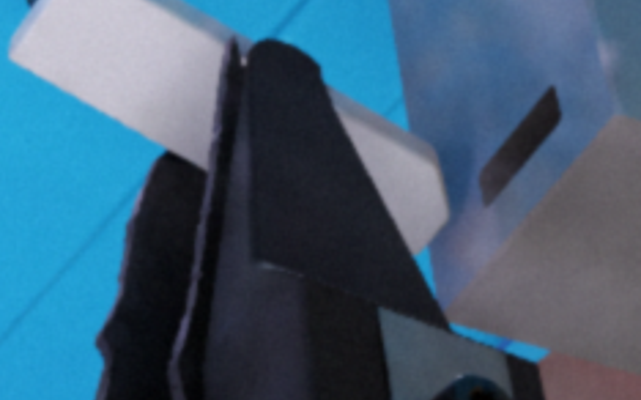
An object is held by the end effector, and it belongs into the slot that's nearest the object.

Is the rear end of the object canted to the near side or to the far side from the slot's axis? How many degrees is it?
far side, 4°
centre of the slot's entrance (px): (518, 147)
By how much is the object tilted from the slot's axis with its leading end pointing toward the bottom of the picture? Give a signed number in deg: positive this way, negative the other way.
13
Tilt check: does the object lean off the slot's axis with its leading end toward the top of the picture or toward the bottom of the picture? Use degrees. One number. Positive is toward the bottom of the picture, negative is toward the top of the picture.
13
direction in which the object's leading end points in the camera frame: [0.85, 0.49, 0.18]
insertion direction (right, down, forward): [0.92, 0.28, 0.26]
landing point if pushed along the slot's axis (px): (452, 228)
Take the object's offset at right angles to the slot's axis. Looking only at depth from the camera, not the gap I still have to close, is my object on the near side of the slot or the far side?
It's on the far side.
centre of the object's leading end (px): (437, 223)
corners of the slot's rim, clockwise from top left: (553, 82), (562, 119), (484, 211), (477, 174)
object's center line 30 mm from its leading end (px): (128, 46)
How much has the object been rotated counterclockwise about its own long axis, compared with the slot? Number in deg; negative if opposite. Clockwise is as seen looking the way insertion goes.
13
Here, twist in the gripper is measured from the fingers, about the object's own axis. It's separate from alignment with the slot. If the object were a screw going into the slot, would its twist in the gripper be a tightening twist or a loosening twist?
It would be a loosening twist of 12 degrees.
